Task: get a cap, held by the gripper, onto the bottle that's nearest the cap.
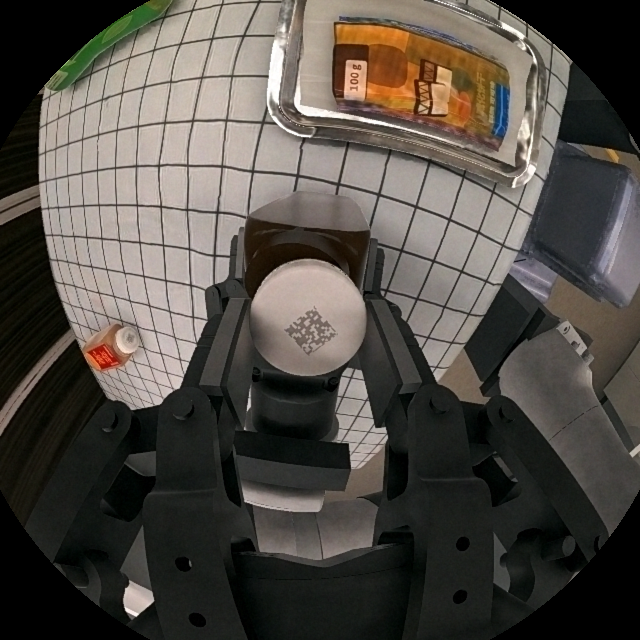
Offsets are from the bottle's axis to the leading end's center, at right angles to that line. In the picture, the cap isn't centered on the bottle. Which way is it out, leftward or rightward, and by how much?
Rightward, 6 mm
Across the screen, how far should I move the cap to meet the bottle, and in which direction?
6 mm to the left
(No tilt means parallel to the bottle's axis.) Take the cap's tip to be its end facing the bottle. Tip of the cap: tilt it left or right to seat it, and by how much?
Right by 4.0°
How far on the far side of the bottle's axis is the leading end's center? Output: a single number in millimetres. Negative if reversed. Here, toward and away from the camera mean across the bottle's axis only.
-1
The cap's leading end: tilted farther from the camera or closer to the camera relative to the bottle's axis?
Farther
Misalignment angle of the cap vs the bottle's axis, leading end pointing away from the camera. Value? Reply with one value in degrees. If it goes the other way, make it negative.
16.0
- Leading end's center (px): (307, 312)
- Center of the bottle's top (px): (294, 302)
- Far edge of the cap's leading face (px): (297, 359)
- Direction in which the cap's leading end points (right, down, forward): [-0.07, -0.35, 0.93]
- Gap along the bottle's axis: 7 mm
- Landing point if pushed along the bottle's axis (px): (309, 302)
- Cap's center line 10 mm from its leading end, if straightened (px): (304, 329)
